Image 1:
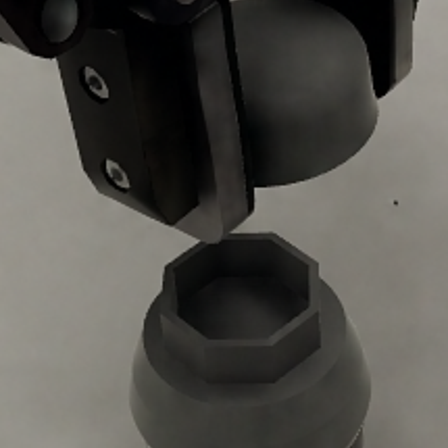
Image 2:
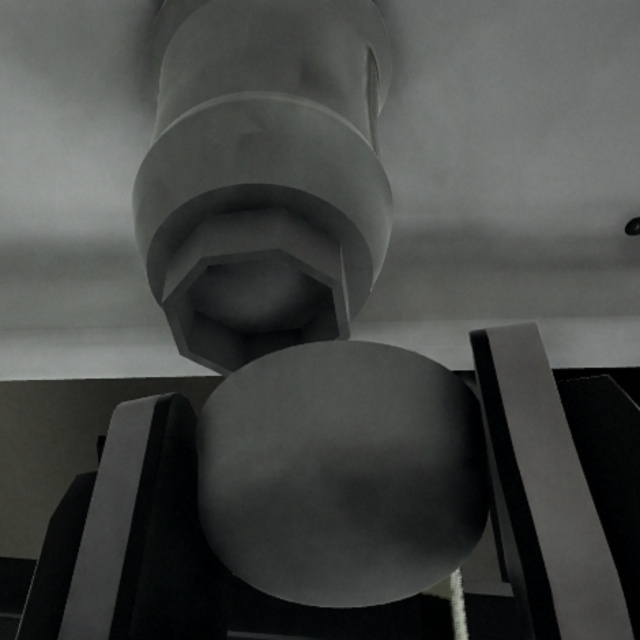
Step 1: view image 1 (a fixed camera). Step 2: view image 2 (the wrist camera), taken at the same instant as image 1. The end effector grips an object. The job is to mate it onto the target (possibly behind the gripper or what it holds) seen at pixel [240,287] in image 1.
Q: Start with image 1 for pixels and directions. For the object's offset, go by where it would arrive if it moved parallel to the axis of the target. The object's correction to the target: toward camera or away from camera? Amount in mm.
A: Toward camera, 9.6 mm.
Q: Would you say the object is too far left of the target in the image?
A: No
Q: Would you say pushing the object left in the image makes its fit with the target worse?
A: No
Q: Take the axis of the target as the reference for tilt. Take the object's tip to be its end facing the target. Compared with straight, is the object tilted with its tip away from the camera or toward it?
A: It's tilted with its tip toward the camera.
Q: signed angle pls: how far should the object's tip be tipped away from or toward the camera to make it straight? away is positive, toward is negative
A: +2°
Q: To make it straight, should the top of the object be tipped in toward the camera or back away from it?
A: It should be tipped 2 degrees in toward the camera.
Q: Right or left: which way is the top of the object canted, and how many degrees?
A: Left, 2 degrees
